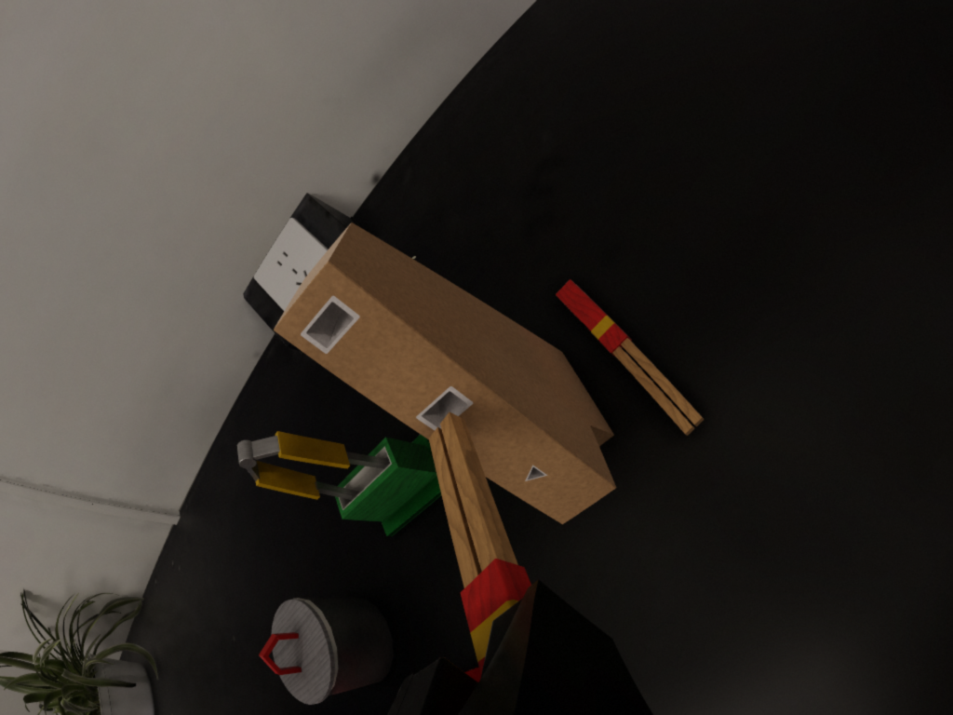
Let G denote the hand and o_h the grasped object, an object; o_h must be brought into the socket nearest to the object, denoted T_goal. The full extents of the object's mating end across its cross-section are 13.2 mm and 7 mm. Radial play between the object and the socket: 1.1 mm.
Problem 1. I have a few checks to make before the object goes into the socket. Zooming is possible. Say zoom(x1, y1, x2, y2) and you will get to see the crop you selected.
zoom(340, 310, 540, 510)
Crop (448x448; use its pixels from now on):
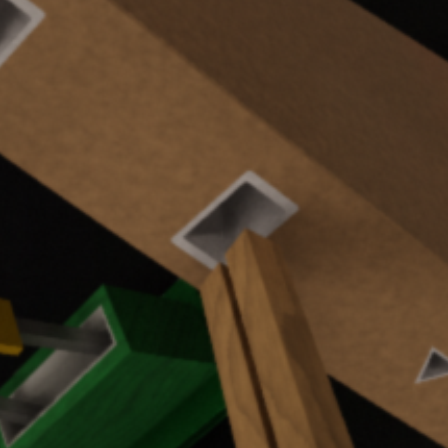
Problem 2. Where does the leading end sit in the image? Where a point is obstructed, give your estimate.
(239, 266)
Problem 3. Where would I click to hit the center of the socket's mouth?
(234, 224)
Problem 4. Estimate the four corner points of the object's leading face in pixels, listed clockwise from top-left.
(245, 226), (281, 245), (233, 305), (198, 288)
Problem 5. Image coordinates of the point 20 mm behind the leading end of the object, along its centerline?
(261, 342)
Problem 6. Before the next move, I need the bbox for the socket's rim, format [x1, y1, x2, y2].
[182, 180, 287, 265]
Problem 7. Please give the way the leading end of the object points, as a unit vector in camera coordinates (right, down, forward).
[-0.21, -0.41, 0.89]
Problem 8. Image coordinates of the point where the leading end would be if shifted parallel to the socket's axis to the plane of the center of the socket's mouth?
(237, 234)
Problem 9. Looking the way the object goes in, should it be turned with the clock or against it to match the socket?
With it
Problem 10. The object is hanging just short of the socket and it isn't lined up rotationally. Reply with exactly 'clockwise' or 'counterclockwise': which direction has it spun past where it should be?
counterclockwise
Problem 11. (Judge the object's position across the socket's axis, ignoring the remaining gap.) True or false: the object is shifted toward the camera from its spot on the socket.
False
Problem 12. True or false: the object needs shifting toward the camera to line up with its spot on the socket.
True
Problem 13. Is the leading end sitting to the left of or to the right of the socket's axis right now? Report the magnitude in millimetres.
0.4 mm right
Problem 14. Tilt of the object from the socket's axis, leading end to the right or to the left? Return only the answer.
Left
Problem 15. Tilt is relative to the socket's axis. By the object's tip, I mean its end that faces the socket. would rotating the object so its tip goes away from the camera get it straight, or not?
no
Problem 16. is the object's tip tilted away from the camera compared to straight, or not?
yes
